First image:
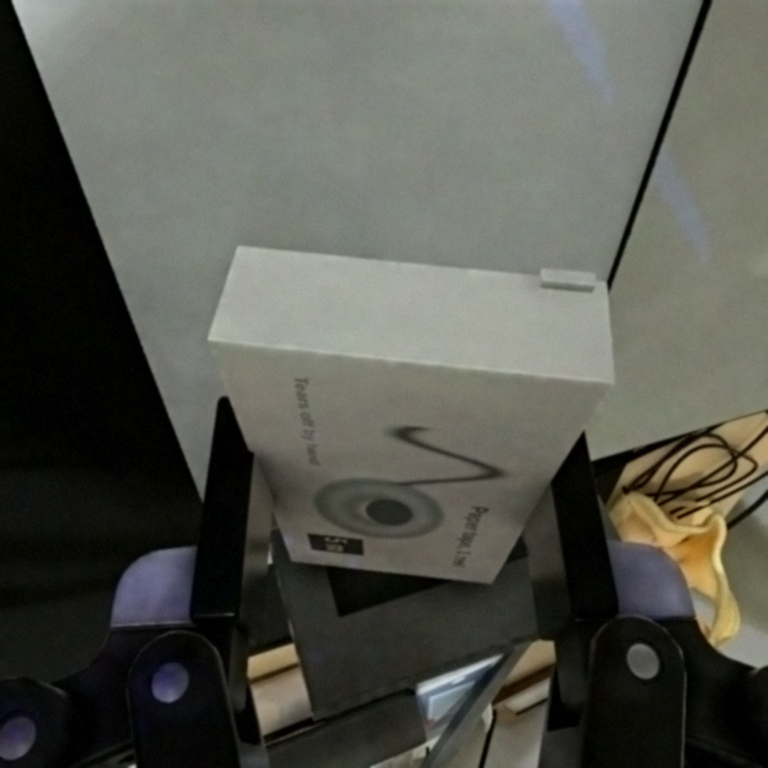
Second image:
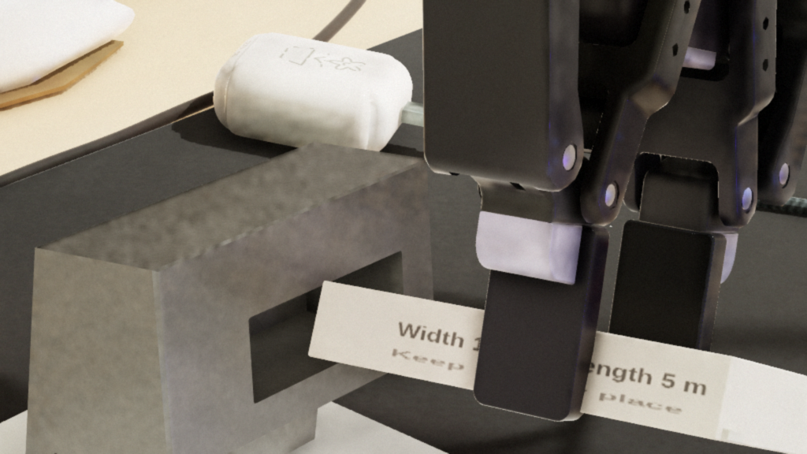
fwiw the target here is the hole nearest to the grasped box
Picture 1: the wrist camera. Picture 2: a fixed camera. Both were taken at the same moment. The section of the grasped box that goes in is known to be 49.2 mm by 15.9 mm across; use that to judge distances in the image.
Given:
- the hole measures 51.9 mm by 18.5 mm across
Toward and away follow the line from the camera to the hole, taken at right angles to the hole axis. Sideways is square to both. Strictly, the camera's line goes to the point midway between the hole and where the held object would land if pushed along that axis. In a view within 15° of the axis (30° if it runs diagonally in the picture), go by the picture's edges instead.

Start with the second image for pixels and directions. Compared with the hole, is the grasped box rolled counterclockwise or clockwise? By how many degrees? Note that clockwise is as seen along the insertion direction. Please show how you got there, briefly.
Across its leading end, its midline runs from (369, 368) to (384, 295)
Matched to the hole, that would run from (378, 366) to (376, 296)
So it's rolled about 24° clockwise
=> Clockwise, 24°

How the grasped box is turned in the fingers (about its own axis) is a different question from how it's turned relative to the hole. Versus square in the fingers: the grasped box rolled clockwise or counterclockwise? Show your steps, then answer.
Across its leading end, its midline runs from (369, 368) to (384, 295)
Square in the fingers, that would run from (372, 368) to (382, 294)
So it's rolled about 7° clockwise
=> Clockwise

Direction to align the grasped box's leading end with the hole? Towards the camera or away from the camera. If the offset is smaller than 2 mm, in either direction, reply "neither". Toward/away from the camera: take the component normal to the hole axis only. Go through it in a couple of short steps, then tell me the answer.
The second image: leading end at (377, 331), hole at (330, 324)
The first image: leading end at (394, 541), hole at (425, 550)
Let g be the gap along the axis, d the offset away from the second image's camera, and s the offset downward in the second image
s ≈ -0.5 mm
In the second image it looks 10.1 mm out along the axis: 0.8 g + 0.6 d = 10.1
In the first image it looks -7.9 mm across the axis (right is positive): -0.93 d - 0.36 s = -7.9
Solving: g = 6.1 mm, d = 8.7 mm
=> Towards

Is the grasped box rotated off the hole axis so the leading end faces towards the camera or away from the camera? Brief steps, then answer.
If it were straight, the grasped box would be seen about 54° from end-on
It's seen about 58° from end-on
Its rear end leans 58 - 54 = 4° away from the camera, so its leading end points towards the camera
=> Towards
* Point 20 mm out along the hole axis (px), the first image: (437, 525)
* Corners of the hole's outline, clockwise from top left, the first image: (318, 545), (501, 491), (530, 555), (339, 617)
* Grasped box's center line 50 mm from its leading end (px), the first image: (403, 456)
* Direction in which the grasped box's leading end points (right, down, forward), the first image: [-0.02, 0.52, 0.85]
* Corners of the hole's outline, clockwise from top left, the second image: (247, 318), (401, 250), (405, 330), (254, 404)
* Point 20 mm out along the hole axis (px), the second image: (405, 340)
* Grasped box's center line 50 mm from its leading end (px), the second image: (582, 372)
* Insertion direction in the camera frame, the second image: [-0.80, -0.14, 0.59]
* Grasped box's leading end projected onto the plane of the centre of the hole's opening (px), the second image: (354, 327)
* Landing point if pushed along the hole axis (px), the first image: (392, 548)

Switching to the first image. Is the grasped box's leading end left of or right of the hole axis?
Left
